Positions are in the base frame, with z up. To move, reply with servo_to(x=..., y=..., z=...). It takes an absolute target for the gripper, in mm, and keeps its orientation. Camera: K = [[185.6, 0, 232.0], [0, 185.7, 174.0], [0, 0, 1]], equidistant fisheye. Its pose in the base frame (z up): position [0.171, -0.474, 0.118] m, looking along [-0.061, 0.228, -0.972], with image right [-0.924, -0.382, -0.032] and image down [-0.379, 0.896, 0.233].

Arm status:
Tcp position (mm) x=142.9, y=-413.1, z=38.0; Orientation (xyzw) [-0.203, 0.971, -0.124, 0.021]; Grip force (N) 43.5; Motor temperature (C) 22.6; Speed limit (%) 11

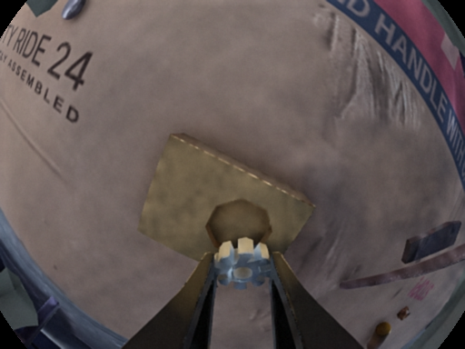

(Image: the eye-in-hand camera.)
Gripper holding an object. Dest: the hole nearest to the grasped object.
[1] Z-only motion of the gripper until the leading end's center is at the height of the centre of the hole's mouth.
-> servo_to(x=142.9, y=-413.1, z=33.9)
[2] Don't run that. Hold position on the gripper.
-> servo_to(x=142.9, y=-413.1, z=38.0)
